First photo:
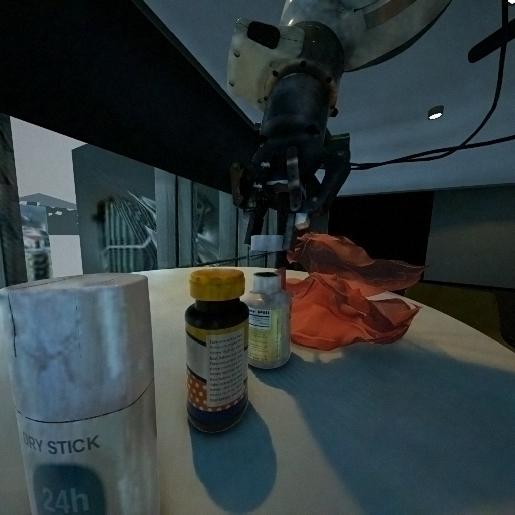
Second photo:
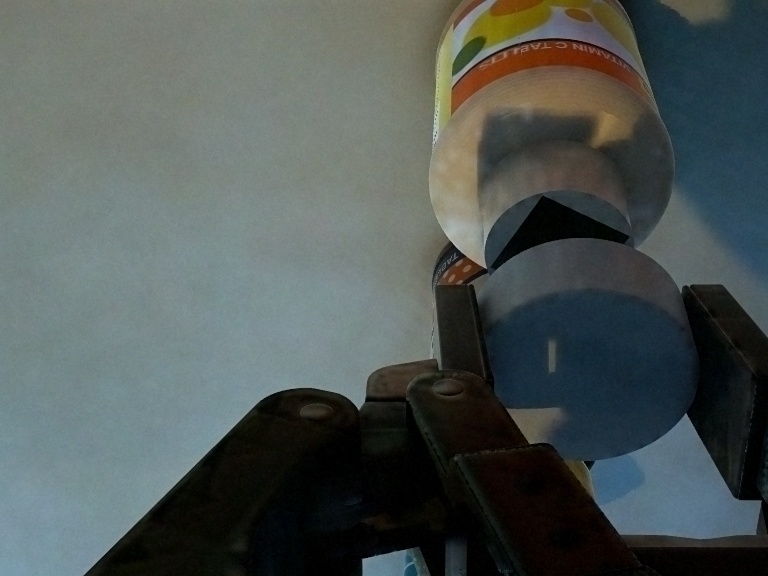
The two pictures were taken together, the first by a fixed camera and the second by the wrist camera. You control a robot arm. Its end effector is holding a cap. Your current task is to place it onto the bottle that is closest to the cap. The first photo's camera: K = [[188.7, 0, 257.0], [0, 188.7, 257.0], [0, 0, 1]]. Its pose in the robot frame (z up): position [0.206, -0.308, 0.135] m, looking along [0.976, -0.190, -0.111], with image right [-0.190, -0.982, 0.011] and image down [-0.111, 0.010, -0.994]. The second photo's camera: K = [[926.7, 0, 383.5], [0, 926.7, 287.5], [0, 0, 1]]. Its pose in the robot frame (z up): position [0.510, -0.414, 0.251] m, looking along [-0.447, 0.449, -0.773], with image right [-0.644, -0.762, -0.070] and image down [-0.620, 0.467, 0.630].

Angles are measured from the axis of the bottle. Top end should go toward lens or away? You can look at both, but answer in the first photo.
toward
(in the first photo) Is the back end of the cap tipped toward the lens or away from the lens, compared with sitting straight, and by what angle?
Away from the lens, 4.3°
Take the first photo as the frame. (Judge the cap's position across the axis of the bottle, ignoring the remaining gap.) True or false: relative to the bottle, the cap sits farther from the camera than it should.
True
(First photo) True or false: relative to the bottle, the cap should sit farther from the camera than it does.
False
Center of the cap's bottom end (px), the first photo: (269, 250)
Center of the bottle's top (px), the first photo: (267, 274)
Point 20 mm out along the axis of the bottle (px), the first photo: (267, 256)
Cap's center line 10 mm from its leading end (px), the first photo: (269, 241)
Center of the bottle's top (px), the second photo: (558, 252)
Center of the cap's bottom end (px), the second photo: (576, 327)
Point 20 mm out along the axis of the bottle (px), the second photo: (566, 314)
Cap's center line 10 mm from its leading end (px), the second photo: (579, 361)
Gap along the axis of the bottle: 26 mm
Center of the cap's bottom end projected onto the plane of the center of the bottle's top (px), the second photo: (565, 245)
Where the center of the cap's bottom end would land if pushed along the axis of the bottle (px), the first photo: (268, 274)
